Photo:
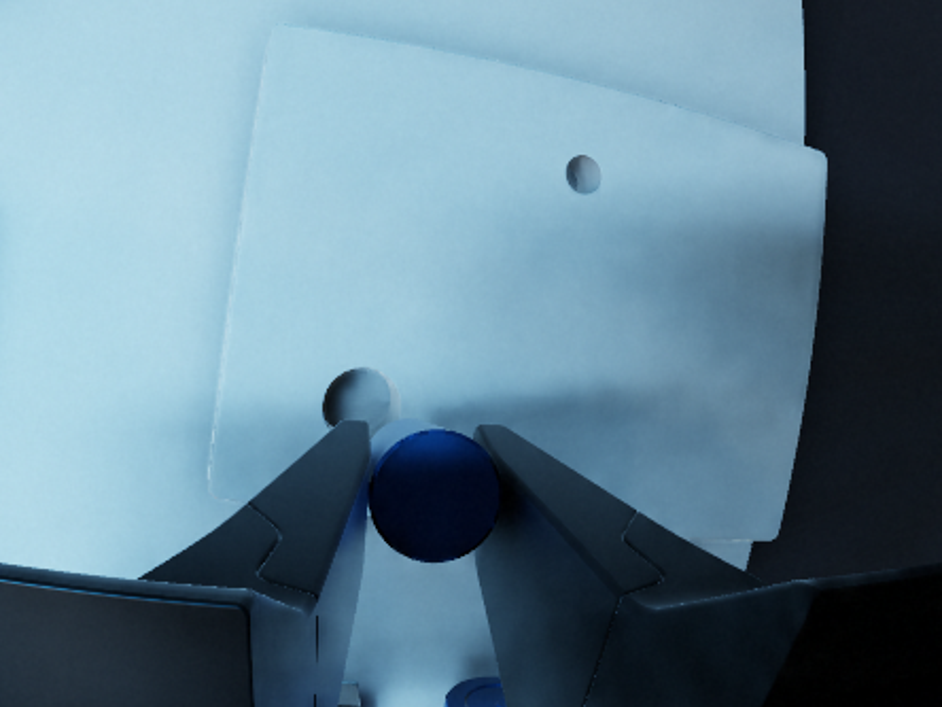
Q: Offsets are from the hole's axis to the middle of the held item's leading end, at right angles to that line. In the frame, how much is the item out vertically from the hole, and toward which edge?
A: 6.1 mm, toward the bottom edge
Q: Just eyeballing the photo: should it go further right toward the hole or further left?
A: It should go further left.
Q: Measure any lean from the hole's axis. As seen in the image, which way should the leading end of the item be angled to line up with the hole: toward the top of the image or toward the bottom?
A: top
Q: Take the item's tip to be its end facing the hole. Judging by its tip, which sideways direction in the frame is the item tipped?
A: Right
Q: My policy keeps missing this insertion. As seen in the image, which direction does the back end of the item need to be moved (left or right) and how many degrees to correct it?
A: Right, 7 degrees
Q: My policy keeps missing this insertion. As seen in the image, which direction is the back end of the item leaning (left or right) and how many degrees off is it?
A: Left, 7 degrees
